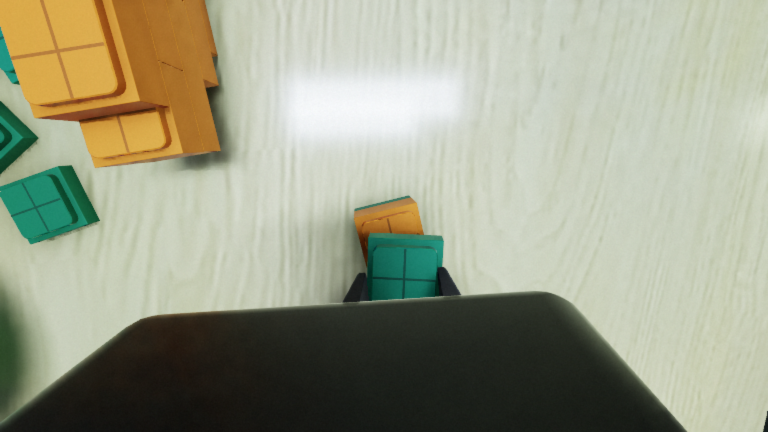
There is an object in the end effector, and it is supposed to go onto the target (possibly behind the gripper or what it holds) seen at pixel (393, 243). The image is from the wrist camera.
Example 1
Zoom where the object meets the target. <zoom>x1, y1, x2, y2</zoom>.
<zoom>310, 140, 490, 320</zoom>
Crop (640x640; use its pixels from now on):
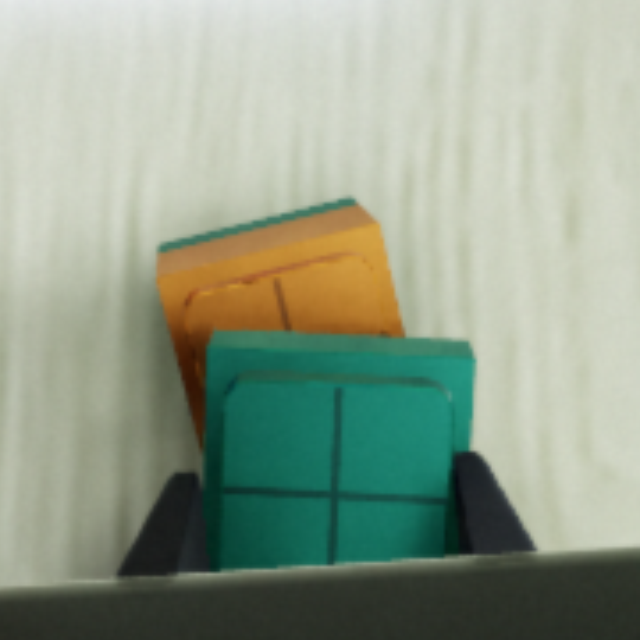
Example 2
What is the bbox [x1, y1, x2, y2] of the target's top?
[177, 250, 414, 484]
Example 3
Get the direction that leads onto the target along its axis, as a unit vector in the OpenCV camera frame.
[-0.07, -0.18, 0.98]
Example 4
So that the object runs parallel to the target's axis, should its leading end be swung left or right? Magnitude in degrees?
left, 6.8 deg
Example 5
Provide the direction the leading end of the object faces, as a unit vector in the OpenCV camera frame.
[0.06, -0.18, 0.98]
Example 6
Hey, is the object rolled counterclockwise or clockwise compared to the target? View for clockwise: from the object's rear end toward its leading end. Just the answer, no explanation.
clockwise
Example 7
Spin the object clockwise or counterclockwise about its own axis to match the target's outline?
counterclockwise
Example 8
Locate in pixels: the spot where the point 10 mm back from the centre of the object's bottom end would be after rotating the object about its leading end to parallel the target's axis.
[345, 483]
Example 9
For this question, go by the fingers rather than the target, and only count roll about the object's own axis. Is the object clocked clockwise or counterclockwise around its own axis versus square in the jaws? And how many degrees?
clockwise, 7.1 deg
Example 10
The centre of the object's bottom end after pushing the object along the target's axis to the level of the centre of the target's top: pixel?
[323, 421]
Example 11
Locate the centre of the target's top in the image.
[297, 368]
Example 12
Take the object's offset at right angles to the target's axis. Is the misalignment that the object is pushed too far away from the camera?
Yes
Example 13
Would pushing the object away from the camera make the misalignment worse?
Yes
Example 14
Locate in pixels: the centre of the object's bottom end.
[336, 456]
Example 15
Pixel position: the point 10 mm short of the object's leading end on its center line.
[335, 482]
